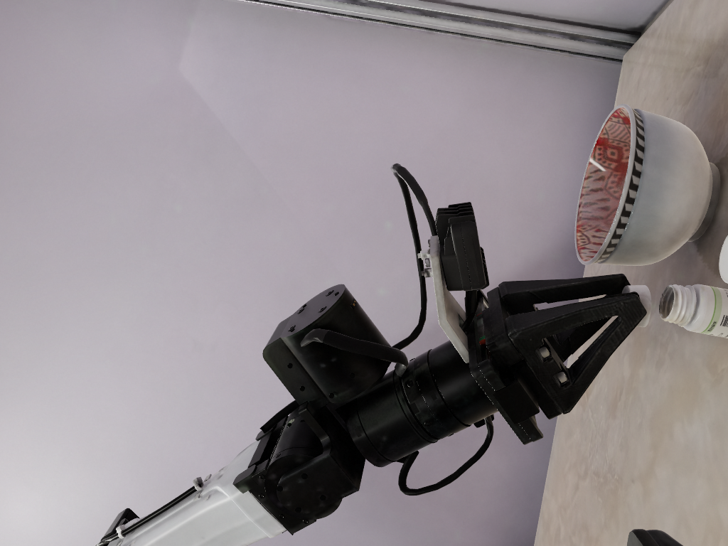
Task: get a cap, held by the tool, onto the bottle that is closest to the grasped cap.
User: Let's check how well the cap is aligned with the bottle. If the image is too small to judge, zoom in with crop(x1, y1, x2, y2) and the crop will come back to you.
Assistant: crop(600, 260, 700, 360)
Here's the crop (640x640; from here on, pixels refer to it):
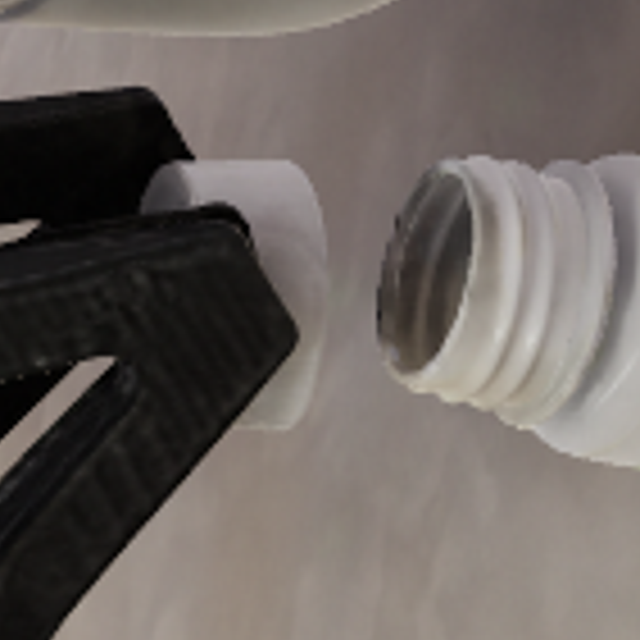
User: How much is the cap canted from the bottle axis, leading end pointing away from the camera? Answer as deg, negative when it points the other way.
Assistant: -3
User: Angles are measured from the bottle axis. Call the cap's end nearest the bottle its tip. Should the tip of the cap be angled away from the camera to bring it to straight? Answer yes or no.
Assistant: yes
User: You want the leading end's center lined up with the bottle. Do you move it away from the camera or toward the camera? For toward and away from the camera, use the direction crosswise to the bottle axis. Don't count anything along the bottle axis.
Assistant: Toward
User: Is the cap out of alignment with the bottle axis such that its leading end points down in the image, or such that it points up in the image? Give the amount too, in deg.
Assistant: Up, 9°
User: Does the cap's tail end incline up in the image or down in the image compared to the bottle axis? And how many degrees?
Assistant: Down, 9°
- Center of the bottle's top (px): (424, 272)
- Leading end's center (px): (285, 296)
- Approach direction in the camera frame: [0.98, 0.19, -0.07]
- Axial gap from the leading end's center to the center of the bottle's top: 9.4 mm
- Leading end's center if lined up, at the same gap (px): (325, 253)
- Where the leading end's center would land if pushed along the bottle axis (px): (382, 314)
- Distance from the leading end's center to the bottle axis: 9.3 mm
